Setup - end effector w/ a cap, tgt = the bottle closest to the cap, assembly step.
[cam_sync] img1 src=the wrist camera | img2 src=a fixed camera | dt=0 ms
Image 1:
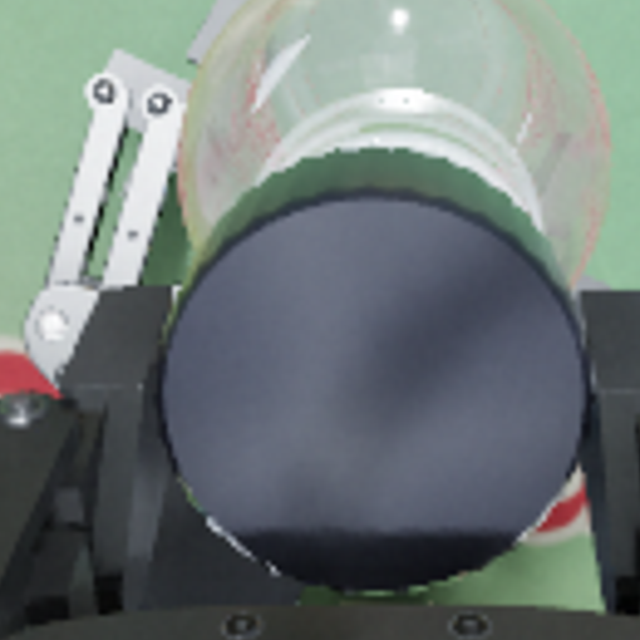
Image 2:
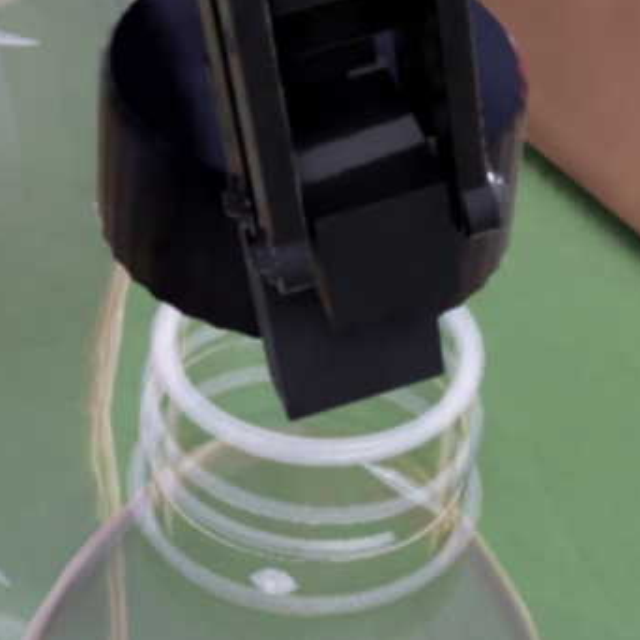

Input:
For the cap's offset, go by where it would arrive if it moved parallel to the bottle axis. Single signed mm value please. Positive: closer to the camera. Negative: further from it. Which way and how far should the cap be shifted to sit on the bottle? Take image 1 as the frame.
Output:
2

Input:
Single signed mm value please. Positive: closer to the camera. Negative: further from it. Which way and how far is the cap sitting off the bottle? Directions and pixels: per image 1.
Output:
-2

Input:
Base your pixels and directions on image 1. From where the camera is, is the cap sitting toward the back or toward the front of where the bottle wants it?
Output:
back

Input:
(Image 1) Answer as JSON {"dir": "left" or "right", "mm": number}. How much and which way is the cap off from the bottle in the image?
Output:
{"dir": "left", "mm": 2}
